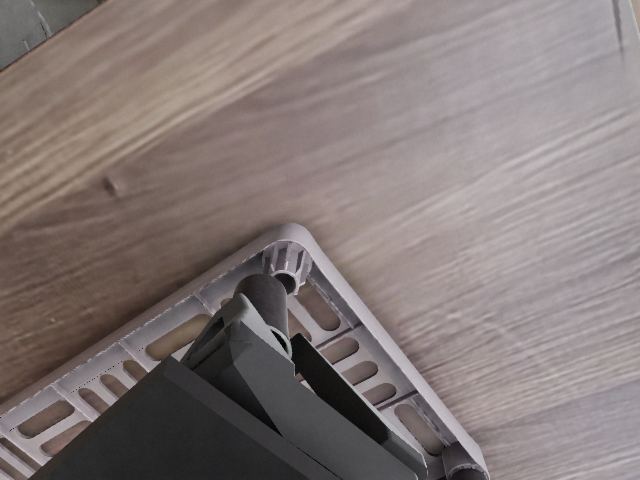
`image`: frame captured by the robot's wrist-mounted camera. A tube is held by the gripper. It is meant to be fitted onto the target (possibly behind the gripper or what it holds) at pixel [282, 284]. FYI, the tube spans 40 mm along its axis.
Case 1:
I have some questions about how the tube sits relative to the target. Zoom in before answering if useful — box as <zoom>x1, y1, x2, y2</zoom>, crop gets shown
<zoom>210, 240, 340, 370</zoom>
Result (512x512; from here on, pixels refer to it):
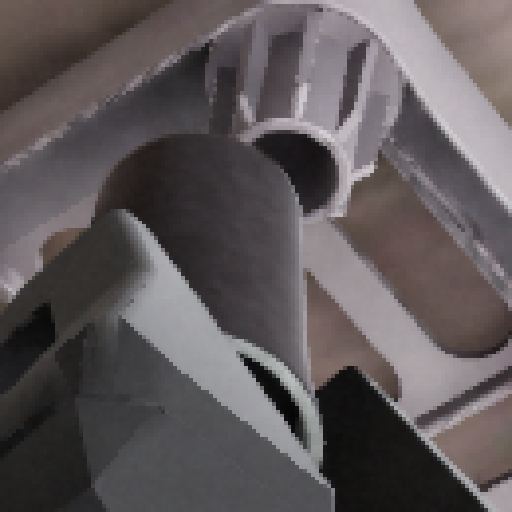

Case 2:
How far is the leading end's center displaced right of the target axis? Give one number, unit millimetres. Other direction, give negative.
-8.4

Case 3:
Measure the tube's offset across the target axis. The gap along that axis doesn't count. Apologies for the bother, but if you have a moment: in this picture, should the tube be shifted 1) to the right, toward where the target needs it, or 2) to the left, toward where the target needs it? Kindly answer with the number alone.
1

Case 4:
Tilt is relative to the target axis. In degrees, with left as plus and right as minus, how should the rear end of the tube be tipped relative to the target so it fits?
+5°

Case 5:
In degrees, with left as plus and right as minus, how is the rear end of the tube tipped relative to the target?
-5°

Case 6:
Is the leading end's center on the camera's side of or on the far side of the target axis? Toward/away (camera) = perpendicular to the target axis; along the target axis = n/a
far side

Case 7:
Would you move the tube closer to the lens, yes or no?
Yes
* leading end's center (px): (199, 213)
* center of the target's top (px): (287, 176)
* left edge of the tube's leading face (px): (97, 194)
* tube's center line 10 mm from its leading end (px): (194, 265)
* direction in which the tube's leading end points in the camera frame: [-0.04, -0.46, 0.89]
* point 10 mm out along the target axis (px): (276, 225)
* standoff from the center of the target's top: 4.9 mm
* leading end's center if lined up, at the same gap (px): (282, 200)
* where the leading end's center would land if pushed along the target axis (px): (206, 190)
